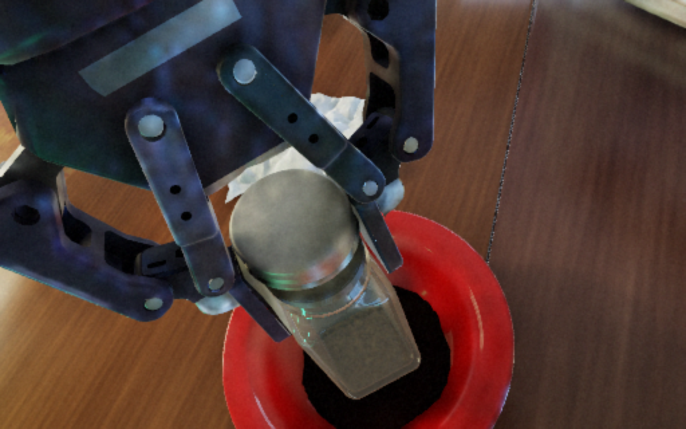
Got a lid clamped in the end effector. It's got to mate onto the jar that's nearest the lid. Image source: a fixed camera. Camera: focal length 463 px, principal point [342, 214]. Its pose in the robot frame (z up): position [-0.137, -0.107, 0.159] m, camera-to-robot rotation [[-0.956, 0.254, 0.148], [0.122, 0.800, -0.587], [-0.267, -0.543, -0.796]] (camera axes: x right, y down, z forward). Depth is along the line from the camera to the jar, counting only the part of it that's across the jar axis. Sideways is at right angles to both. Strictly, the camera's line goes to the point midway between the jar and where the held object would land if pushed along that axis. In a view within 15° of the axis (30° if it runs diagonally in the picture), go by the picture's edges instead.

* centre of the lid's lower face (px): [297, 234]
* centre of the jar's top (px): [308, 252]
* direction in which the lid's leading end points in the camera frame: [0.24, 0.50, 0.83]
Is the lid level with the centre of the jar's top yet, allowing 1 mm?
no
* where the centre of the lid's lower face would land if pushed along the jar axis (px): [305, 245]
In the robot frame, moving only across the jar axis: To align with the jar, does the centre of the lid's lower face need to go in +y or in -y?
+y
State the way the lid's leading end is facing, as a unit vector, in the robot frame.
[0.03, -0.06, -1.00]
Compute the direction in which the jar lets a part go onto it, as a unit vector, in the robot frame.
[0.00, 0.00, -1.00]
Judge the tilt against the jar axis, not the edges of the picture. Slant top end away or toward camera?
away
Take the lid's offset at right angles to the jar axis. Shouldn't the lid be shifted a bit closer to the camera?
Yes
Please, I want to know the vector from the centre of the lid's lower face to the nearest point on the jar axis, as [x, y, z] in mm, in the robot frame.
[-0.9, 3.4, 0.0]
